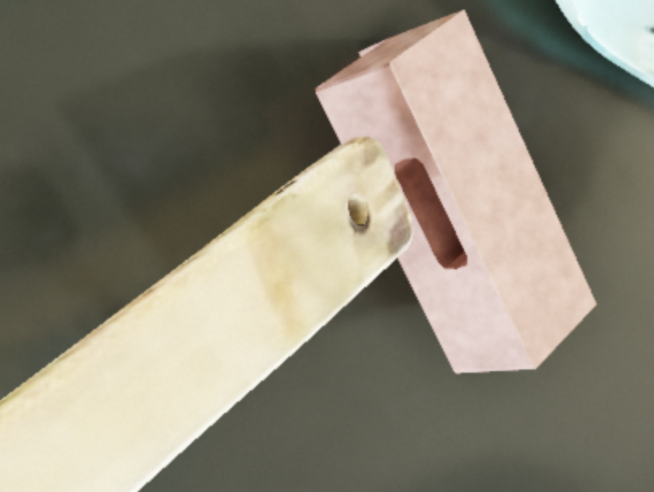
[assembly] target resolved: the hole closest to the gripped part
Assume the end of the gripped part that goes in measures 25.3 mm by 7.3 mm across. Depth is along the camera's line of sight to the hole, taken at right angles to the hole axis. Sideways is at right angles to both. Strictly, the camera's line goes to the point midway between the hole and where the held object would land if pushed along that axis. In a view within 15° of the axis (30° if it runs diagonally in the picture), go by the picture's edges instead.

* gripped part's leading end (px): (389, 185)
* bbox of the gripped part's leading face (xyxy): [363, 139, 415, 230]
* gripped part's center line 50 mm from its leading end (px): (252, 295)
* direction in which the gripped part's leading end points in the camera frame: [0.58, -0.47, 0.67]
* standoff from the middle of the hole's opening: 9.2 mm
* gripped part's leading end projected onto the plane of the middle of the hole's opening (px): (415, 164)
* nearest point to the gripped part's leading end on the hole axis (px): (405, 236)
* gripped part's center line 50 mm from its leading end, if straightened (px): (228, 315)
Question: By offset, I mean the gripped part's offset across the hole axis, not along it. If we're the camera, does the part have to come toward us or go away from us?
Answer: away from us
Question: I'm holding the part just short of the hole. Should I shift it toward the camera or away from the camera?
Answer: I should shift it away from the camera.
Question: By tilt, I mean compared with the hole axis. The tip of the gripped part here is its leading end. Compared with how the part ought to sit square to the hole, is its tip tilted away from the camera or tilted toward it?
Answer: Away from the camera
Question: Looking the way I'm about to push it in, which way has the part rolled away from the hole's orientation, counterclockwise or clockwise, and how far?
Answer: Clockwise, 3°.
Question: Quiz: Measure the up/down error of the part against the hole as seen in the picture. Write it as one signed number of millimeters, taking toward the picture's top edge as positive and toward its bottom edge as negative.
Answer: +10.1 mm
